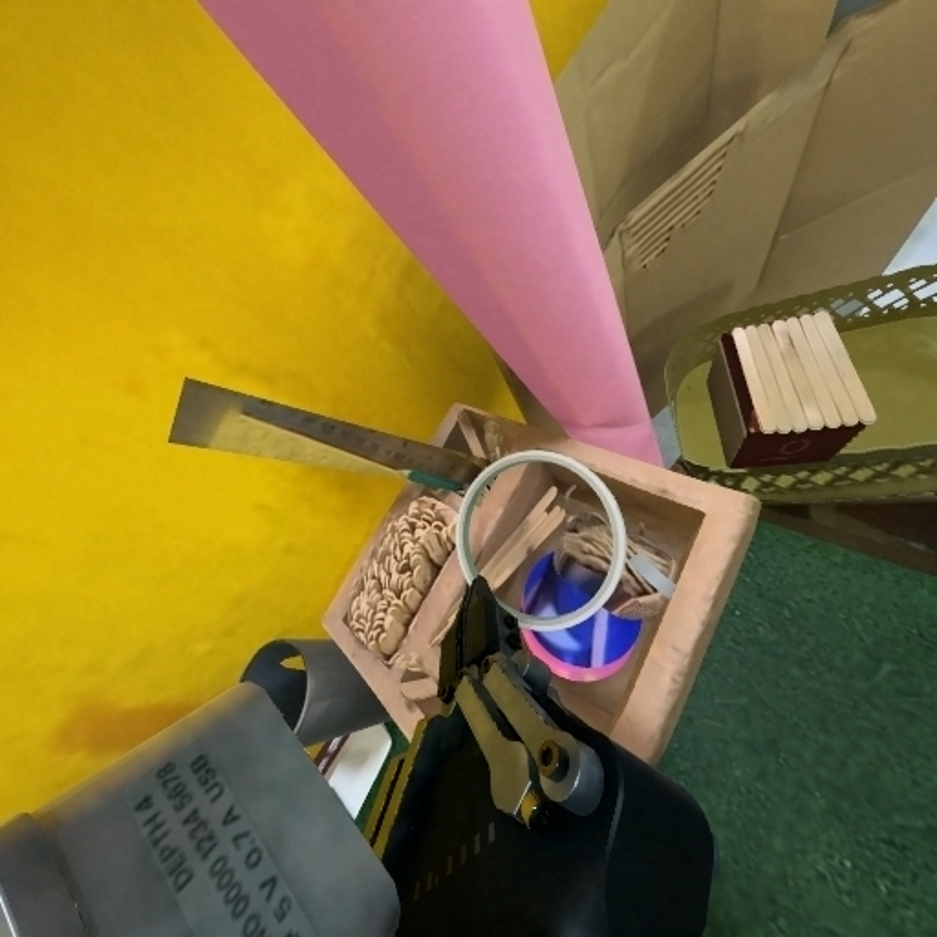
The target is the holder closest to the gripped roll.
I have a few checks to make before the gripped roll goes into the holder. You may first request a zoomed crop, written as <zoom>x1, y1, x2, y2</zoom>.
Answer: <zoom>330, 350, 870, 890</zoom>
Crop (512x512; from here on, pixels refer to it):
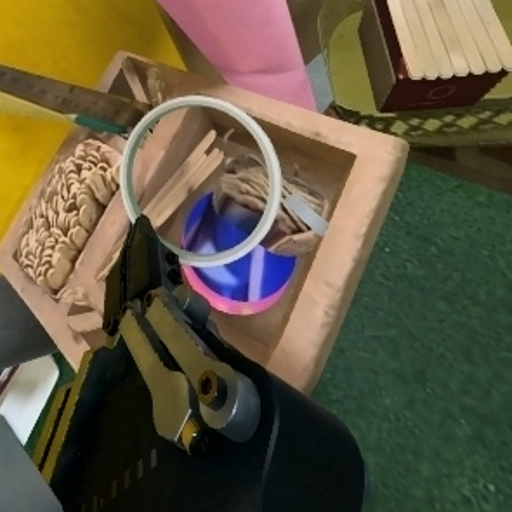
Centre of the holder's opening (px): (216, 214)
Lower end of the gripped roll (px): (193, 177)
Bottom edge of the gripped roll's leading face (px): (209, 263)
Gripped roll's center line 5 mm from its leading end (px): (190, 177)
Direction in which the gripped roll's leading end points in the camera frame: [0.52, 0.14, 0.84]
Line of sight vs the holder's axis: 13°
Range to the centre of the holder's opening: 19.7 cm

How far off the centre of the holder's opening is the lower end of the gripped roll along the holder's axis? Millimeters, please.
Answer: Unclear when looking along the axis: roughly 17 to 38 mm. A side view would help.
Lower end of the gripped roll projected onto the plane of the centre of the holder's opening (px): (204, 188)
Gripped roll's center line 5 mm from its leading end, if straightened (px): (191, 174)

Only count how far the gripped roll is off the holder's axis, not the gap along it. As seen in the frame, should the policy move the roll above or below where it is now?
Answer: Below

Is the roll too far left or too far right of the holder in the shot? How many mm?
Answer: Left, 5.2 mm

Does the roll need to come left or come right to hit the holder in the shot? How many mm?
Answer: Right, 5.2 mm

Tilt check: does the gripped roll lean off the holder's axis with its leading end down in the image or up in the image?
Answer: Up

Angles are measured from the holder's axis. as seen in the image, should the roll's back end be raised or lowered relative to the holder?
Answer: it should be raised.
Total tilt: 17°
